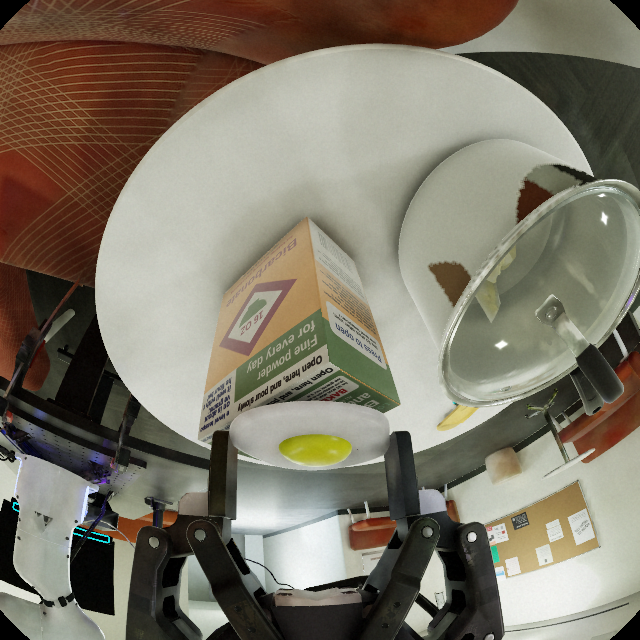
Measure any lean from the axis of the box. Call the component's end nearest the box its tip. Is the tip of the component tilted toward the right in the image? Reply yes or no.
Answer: yes
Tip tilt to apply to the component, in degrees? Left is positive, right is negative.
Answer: +4°
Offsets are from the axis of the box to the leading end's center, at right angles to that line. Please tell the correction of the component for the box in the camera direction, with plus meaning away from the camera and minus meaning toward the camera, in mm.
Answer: +5 mm
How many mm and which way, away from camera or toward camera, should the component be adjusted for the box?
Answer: 5 mm away from the camera.
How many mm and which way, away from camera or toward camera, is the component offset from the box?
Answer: 5 mm toward the camera.
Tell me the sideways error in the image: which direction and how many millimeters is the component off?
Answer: Right, 10 mm
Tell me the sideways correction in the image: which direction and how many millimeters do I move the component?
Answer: Left, 10 mm
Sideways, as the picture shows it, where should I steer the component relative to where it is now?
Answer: Further left
